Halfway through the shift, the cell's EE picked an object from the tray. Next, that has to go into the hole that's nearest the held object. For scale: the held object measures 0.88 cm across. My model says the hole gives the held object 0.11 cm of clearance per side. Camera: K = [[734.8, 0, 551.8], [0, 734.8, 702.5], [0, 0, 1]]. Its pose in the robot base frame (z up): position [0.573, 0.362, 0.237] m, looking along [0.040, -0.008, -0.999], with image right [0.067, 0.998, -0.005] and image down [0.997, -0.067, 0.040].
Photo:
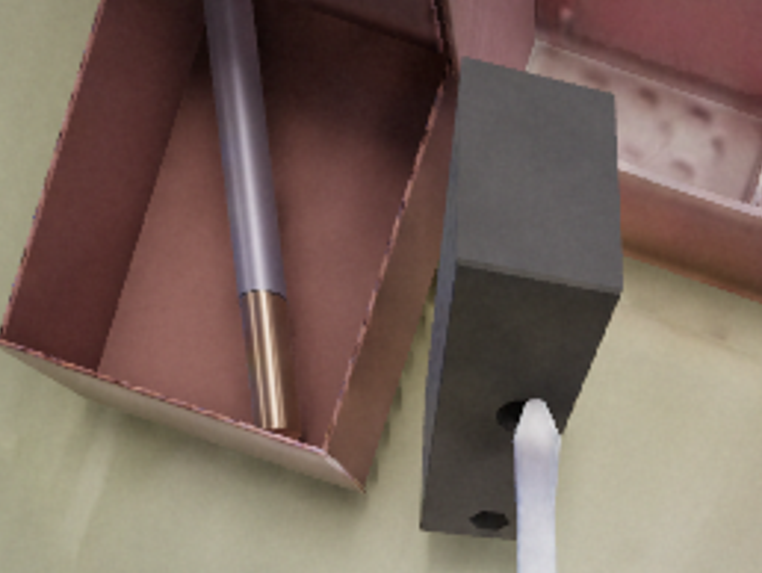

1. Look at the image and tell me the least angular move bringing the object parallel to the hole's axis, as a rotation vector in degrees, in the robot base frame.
[0, 4, 0]
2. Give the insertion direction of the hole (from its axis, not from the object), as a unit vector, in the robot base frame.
[-0.96, 0.05, -0.29]
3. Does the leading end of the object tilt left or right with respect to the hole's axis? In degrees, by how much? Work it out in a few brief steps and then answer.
Leading end at (535, 406)
30 mm back along its center line: (536, 544)
If it were straight, that would be at (536, 550)
The difference has a component of 0.0 px left
At about 5.61 px/mm, that's 0.0 / 5.61 = 0.0 mm
Its rear end leans asin(0.0 / 30) = 0° that way
=> 0 degrees
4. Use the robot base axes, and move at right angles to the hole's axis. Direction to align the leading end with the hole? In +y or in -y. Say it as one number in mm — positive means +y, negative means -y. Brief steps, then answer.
Move right ≈ -2.5 mm, along [0.07, 1.00, -0.04]
Move away from the camera ≈ 6.8 mm, along [0.29, -0.05, -0.96]
y: -2.5 × 1.0 + 6.8 × -0.05 = -2.8 mm
=> -2.8
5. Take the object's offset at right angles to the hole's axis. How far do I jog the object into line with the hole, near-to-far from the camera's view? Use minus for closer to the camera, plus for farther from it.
+6.8 mm
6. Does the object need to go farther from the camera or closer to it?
Farther from the camera, by 6.8 mm.
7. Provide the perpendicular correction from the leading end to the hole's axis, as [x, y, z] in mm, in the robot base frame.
[1.8, -2.8, -6.4]
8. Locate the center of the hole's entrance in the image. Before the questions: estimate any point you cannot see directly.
(523, 417)
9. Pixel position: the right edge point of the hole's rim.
(550, 417)
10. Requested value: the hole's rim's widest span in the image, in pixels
55 px
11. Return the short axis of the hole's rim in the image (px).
34 px
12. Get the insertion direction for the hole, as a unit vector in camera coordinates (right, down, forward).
[-0.01, -0.97, 0.25]
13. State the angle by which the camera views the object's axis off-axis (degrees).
49 degrees
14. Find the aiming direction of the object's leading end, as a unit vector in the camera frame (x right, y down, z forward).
[-0.01, -0.95, 0.32]
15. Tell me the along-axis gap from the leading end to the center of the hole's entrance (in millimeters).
2.4 mm
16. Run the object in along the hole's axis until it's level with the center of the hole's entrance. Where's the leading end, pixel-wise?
(535, 395)
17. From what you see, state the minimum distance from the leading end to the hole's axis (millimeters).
7.3 mm
